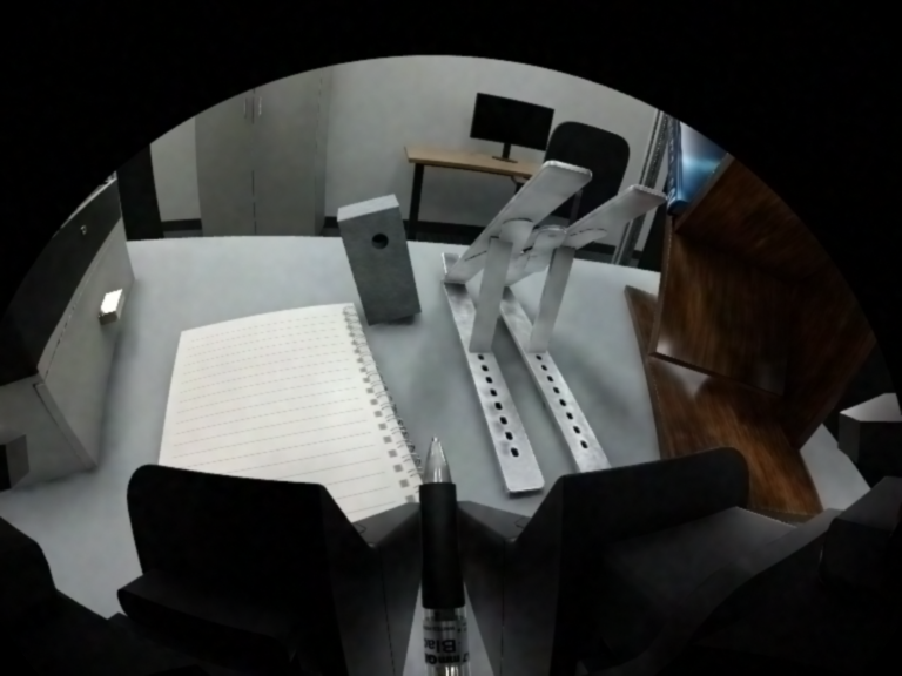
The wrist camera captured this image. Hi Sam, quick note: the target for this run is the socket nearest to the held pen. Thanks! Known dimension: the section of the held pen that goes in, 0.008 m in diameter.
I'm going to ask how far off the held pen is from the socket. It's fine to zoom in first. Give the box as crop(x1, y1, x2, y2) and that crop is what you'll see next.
crop(170, 90, 600, 520)
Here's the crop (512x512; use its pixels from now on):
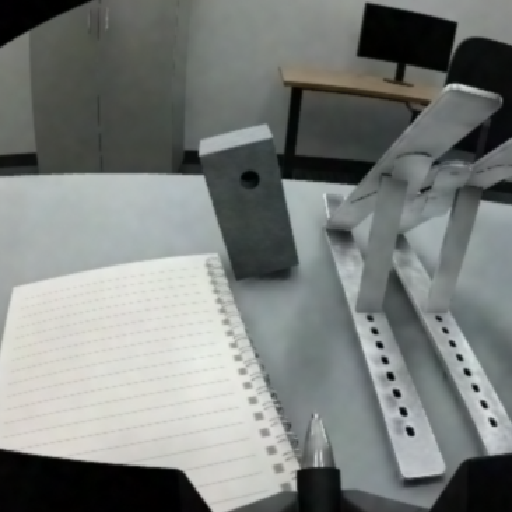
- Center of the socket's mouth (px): (249, 180)
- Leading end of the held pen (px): (315, 410)
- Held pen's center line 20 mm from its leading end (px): (318, 484)
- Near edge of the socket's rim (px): (247, 171)
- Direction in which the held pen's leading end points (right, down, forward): [-0.06, -0.82, 0.58]
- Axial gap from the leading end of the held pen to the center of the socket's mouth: 164.1 mm
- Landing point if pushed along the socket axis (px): (254, 179)
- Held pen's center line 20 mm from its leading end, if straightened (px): (333, 473)

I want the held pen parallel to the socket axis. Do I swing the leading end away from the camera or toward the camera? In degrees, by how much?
Away, 17 degrees

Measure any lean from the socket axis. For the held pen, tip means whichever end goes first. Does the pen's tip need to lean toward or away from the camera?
It needs to lean away from the camera.

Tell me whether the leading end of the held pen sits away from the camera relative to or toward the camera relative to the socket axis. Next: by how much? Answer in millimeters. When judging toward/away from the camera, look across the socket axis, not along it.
Away, 0.5 mm

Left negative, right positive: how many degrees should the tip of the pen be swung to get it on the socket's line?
-12°

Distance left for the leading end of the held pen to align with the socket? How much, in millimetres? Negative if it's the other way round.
2.8
